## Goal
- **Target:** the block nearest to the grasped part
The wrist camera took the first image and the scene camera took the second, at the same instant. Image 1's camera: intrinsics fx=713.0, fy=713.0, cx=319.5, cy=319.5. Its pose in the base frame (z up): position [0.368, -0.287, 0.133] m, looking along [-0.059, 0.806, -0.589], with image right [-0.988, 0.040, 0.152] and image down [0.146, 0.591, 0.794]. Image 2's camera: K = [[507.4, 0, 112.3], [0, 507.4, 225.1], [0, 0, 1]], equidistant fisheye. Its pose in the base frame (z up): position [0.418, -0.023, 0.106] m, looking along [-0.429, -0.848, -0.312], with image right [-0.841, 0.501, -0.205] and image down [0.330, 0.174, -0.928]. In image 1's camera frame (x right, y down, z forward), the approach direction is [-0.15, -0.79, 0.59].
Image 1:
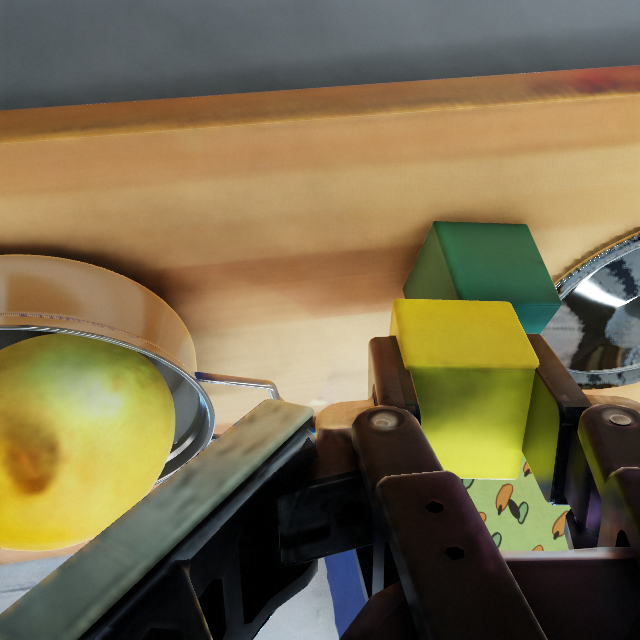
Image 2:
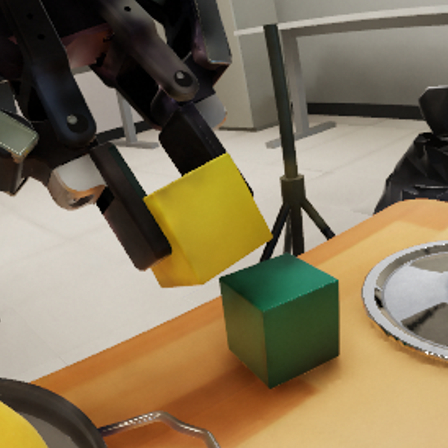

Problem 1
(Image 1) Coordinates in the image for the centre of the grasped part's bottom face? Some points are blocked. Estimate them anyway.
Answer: (443,352)
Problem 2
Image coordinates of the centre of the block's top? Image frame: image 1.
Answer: (491,337)
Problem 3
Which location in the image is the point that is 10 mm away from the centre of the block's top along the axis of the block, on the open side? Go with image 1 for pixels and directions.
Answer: (502,368)
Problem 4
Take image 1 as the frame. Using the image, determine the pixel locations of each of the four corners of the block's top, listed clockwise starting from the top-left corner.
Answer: (461,302), (565,303), (516,368), (423,369)
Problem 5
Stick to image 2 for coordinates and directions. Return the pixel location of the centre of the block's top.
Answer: (277,278)
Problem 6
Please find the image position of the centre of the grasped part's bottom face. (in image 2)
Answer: (215,264)
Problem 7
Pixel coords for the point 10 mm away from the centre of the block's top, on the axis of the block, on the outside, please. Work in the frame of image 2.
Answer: (274,249)
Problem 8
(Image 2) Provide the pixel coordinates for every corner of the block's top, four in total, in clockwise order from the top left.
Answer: (216,276), (288,250), (341,279), (263,311)
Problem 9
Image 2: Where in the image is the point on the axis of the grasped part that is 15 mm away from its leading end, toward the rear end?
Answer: (193,222)
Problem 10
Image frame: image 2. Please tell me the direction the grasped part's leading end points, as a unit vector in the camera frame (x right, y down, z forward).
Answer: [0.48, 0.88, 0.00]
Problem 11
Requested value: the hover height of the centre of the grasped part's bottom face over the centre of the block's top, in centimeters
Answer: 0.89
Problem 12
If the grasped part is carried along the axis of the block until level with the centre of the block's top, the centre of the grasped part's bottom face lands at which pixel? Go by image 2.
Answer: (218,290)
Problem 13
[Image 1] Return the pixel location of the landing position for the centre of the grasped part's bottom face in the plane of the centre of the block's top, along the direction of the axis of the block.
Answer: (435,324)
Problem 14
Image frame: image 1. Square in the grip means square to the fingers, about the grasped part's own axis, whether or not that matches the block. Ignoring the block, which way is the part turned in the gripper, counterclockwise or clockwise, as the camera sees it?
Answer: It's turned clockwise in the gripper.
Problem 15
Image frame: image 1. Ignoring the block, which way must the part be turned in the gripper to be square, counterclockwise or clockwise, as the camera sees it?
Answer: It must be turned counterclockwise in the gripper.
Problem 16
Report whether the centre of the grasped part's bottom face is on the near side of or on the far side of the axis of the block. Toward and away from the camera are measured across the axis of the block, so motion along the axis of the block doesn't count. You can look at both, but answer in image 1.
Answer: Near side
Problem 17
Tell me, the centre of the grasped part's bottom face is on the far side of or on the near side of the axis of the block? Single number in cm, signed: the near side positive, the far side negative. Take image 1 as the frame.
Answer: +1.47
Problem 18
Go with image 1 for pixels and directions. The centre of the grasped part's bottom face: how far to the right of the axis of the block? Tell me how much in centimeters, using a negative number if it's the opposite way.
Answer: -1.27
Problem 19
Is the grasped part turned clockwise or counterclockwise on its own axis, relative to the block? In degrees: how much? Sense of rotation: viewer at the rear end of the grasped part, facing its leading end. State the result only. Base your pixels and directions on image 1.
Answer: 8° counterclockwise
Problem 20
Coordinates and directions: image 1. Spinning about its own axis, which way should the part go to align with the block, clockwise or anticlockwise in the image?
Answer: It should go clockwise.
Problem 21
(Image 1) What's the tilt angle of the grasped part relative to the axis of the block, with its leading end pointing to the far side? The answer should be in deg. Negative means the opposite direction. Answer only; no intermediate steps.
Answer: +24
